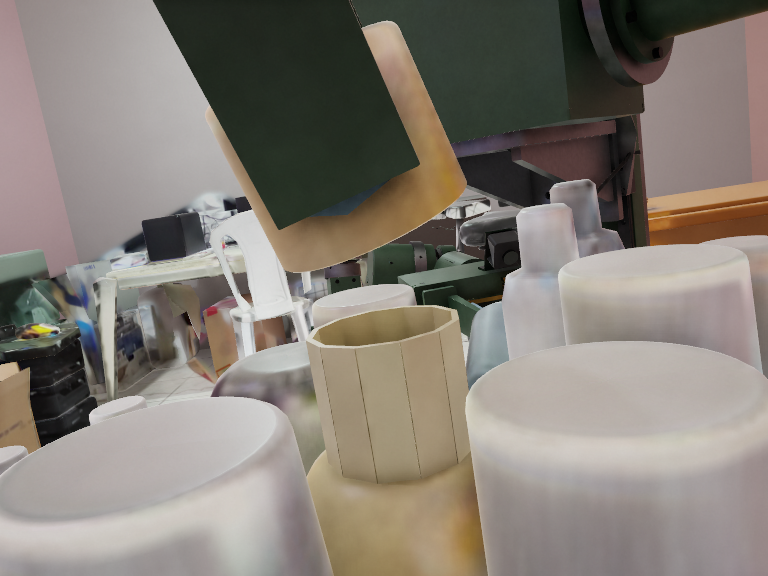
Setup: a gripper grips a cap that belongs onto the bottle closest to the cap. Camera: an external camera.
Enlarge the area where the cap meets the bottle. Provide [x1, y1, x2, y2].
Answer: [270, 60, 600, 390]
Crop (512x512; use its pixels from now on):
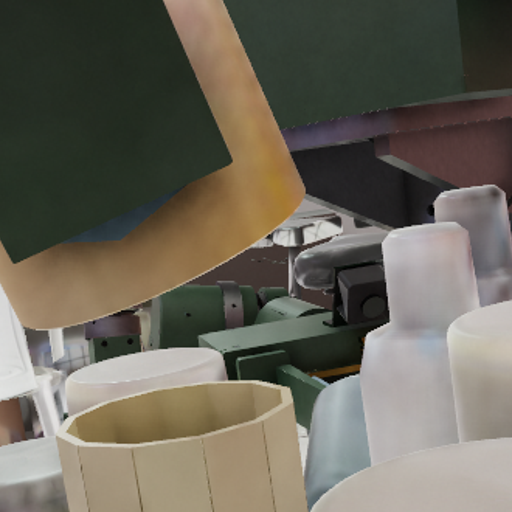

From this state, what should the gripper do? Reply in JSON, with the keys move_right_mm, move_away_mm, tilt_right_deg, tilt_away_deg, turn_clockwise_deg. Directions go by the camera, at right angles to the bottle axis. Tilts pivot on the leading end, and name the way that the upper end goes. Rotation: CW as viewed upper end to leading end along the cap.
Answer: {"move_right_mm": -1.5, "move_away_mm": 8.7, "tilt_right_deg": 16, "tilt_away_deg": 8, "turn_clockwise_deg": 0}

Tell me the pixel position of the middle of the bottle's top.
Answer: [175, 410]

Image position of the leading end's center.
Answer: [161, 255]

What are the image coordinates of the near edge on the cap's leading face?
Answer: [175, 289]

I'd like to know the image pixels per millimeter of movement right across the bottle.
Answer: 7.1

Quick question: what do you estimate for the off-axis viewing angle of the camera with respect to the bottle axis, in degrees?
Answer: 77

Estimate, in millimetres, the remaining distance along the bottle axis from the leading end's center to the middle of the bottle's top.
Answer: 22.4 mm

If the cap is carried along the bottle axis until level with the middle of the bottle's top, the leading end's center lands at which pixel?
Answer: [188, 423]
